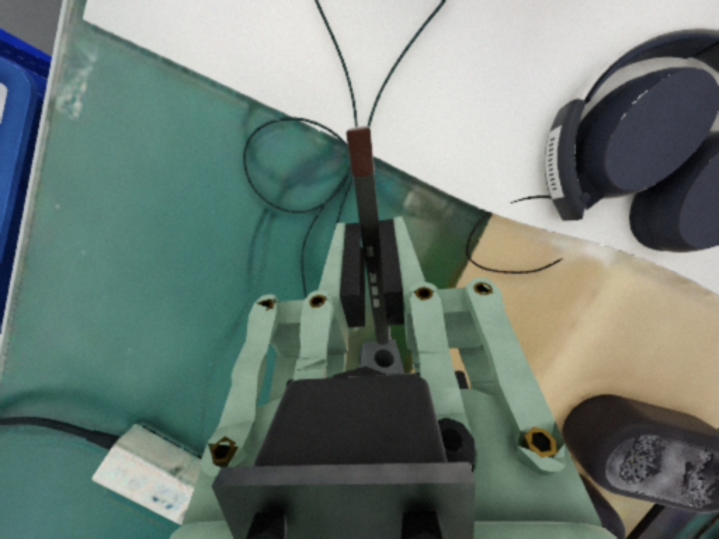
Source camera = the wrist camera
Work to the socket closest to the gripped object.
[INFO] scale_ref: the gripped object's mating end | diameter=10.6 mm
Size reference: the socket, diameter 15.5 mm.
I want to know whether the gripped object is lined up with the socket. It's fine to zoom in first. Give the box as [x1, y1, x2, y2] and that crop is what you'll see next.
[300, 250, 450, 400]
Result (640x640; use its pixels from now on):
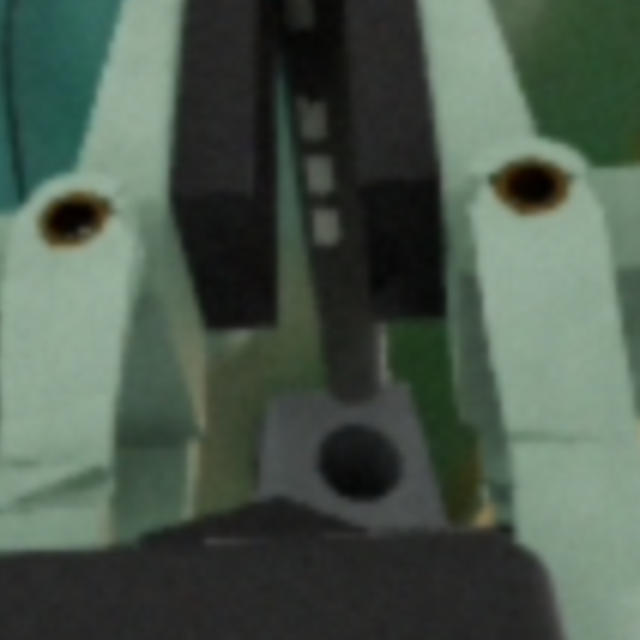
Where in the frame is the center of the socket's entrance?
[359, 462]
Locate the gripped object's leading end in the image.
[356, 384]
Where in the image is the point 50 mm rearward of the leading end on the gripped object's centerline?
[327, 144]
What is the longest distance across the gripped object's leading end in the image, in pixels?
64 px
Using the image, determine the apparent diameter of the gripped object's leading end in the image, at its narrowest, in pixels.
48 px
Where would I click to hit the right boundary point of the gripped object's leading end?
[388, 387]
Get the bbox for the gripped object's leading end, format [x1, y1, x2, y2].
[325, 360, 388, 409]
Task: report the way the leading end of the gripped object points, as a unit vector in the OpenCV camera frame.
[0.13, 0.83, 0.55]
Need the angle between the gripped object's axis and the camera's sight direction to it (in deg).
42 degrees
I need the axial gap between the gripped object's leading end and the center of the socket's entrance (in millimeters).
23.3 mm
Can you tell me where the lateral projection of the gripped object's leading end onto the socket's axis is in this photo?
[377, 385]
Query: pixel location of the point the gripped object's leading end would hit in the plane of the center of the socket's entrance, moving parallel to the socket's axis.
[340, 460]
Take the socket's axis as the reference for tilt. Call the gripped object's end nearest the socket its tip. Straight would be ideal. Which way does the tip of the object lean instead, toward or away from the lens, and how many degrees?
Toward the lens, 4°
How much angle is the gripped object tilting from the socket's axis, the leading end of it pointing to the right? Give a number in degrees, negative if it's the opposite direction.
13
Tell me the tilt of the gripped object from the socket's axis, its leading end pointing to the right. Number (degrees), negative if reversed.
13
